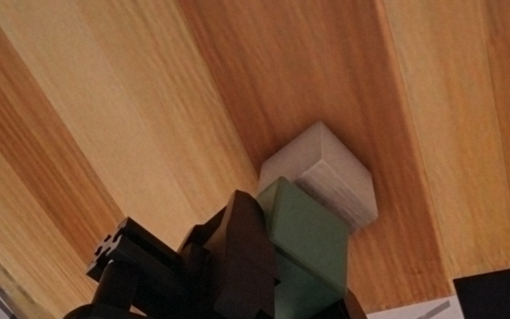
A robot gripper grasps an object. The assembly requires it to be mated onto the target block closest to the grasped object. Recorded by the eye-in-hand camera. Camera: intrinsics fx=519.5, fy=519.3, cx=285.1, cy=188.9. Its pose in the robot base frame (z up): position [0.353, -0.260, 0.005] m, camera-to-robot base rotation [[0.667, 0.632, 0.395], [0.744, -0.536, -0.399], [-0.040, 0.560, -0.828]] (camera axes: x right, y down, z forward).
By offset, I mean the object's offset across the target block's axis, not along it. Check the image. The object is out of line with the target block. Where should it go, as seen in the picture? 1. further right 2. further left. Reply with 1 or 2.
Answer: 1
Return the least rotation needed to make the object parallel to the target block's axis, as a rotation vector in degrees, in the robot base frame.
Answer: [-6, 0, 0]
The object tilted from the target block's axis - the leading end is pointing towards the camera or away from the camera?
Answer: towards
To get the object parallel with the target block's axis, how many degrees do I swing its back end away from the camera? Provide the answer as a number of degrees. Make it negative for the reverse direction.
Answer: -4.3
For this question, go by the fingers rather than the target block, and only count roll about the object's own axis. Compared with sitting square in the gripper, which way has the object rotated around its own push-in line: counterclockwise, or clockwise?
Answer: It has rotated counterclockwise, by 5.6 degrees.
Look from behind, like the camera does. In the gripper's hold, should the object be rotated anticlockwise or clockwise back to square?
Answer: It should be rotated clockwise by 5.6 degrees.
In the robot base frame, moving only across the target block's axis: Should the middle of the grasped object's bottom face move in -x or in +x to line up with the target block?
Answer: +x
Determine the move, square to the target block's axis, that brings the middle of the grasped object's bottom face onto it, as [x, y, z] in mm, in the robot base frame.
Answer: [8.2, 6.5, 0.0]
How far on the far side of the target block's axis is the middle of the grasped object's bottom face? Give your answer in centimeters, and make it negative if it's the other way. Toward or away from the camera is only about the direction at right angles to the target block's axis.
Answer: -0.2
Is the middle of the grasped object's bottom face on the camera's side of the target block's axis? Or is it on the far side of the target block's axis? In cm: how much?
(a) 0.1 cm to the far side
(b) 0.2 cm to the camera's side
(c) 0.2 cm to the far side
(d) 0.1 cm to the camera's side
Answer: b
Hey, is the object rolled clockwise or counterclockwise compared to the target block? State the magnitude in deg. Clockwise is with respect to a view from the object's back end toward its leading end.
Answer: counterclockwise, 6.4°
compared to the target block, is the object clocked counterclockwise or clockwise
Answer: counterclockwise
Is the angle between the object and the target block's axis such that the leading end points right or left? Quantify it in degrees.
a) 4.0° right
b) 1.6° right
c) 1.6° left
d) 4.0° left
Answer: a
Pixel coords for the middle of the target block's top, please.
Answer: (316, 213)
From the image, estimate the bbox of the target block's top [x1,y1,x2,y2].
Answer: [253, 159, 380, 261]
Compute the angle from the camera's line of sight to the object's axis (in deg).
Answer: 42.6°
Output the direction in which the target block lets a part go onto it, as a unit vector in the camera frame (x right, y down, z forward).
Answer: [0.04, -0.56, 0.83]
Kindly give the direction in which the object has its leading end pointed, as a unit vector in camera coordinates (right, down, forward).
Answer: [0.11, -0.62, 0.78]
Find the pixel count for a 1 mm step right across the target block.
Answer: 3.0
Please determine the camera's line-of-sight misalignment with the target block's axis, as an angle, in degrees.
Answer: 36.7°
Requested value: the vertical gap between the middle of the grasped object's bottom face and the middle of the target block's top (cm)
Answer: 0.9 cm
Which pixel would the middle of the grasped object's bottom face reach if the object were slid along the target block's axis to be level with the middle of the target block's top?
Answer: (286, 208)
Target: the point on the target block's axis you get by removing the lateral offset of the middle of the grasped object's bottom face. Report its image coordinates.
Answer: (317, 229)
